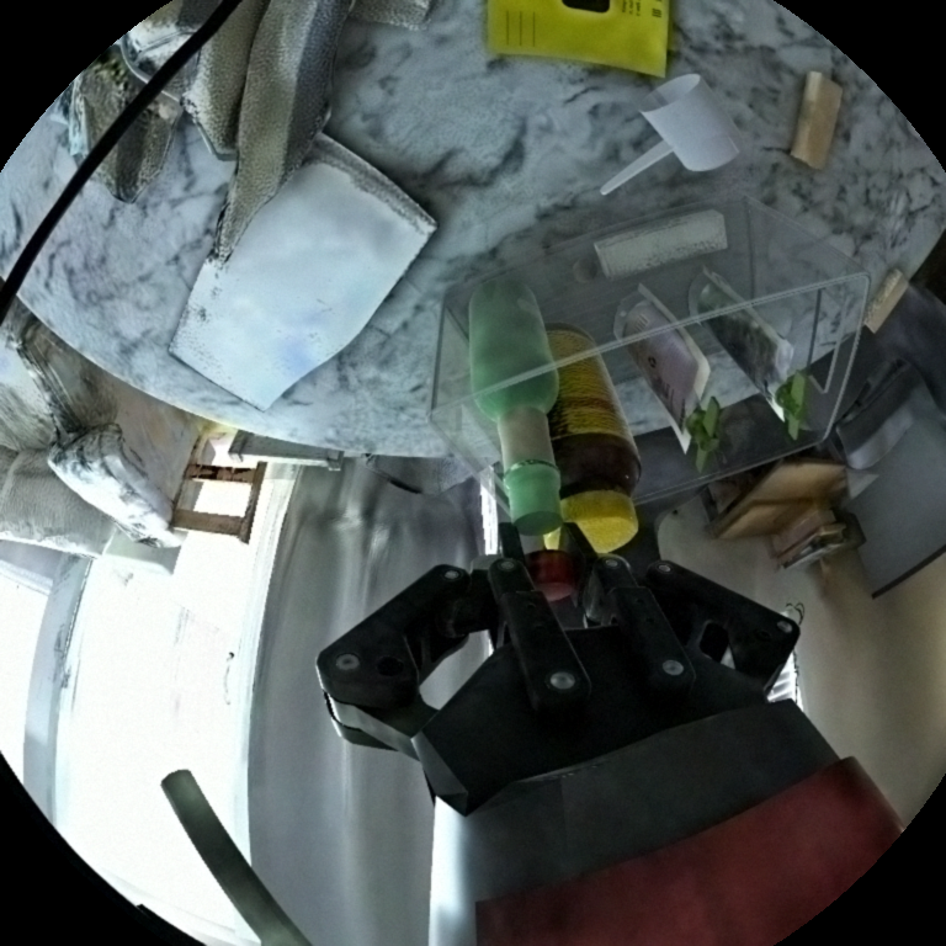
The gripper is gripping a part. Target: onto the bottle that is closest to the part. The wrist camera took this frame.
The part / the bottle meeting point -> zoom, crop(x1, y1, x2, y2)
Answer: crop(460, 490, 600, 630)
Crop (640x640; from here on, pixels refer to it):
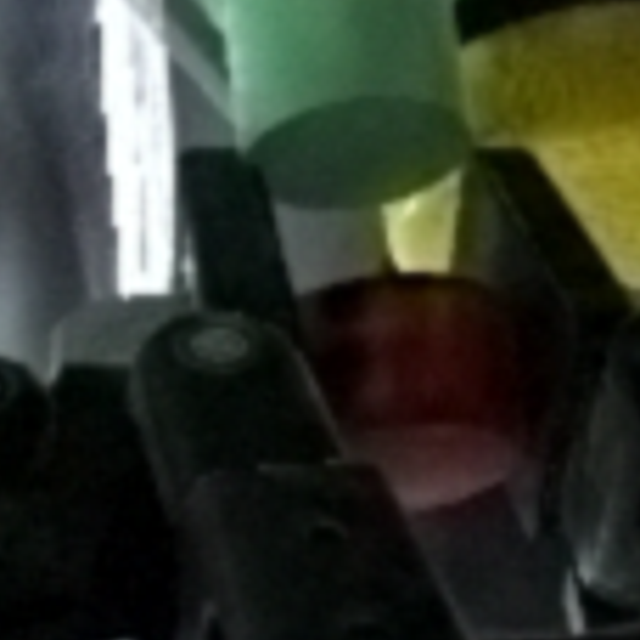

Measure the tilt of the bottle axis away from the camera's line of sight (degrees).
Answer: 62°

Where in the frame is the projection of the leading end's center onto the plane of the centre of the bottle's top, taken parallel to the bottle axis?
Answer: [357, 168]

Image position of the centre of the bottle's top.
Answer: [357, 158]

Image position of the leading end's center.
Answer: [377, 333]

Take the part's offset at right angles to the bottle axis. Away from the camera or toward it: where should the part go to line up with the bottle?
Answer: Toward it

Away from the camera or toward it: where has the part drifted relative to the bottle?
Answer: Away from it

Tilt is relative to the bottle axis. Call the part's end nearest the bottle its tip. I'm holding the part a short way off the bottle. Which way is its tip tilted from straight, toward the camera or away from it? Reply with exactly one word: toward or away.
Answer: away

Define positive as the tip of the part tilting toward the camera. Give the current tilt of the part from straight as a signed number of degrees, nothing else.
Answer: -3

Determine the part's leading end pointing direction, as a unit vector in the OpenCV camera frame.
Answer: [-0.02, -0.78, 0.63]
